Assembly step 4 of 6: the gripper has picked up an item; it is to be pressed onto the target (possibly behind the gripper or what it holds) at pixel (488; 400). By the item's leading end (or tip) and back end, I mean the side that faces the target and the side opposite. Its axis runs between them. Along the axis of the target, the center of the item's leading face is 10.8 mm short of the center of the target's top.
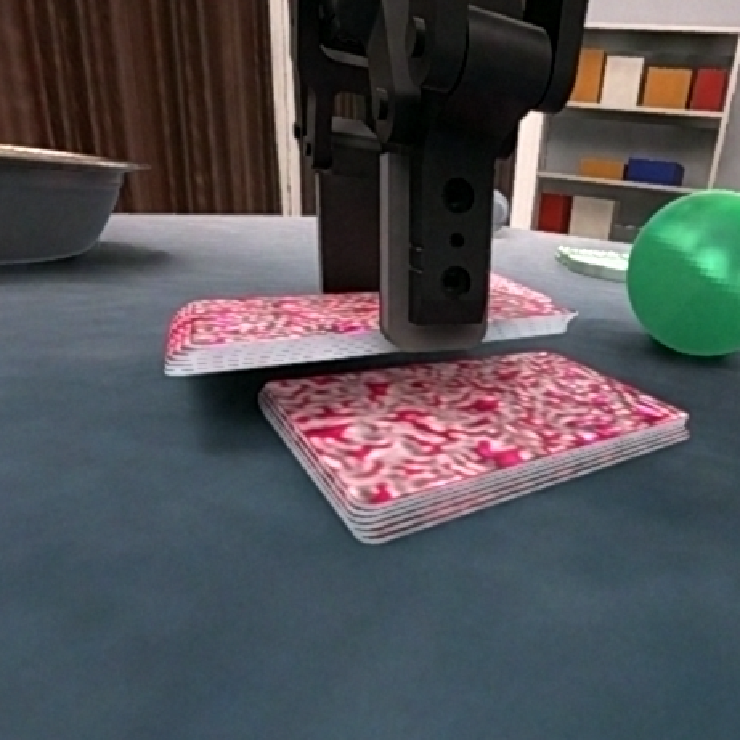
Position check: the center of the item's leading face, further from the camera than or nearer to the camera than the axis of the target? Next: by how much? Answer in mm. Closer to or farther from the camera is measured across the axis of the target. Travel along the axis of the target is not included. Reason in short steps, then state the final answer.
Leading end at (370, 325), target at (488, 400)
Gap along the axis ≈ 10.8 mm
Pushed straight on, it lands at (370, 364)
Its miss has a component of 29.3 px further from the camera
Scale that way ≈ 1.35 px/mm
Offset = 29.3 / 1.35 = 21.7 mm
So: further, 21.7 mm
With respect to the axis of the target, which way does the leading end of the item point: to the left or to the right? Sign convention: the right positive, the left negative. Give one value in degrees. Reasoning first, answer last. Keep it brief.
Leading end at (370, 325)
10 mm back along its center line: (368, 287)
If it were straight, that would be at (371, 287)
The difference has a component of 3.5 px to the left
At about 4.06 px/mm, that's 3.5 / 4.06 = 0.9 mm
Its back end leans asin(0.9 / 10) = 5° that way, so its leading end points to the right
So: 5
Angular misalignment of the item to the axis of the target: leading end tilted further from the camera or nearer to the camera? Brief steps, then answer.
If it were straight, the item would be seen about 75° from end-on
It's seen about 79° from end-on
Its back end leans 79 - 75 = 4° further from the camera, so its leading end points nearer to the camera
So: nearer
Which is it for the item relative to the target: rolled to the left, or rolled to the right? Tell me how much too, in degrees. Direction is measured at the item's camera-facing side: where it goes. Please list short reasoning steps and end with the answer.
Across its leading end, its midline runs from (169, 342) to (515, 313)
Matched to the target, that would run from (170, 347) to (505, 310)
So it's rolled about 7° to the left
So: left, 7 deg
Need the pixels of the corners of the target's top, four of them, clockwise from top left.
(257, 382), (547, 349), (696, 415), (357, 512)
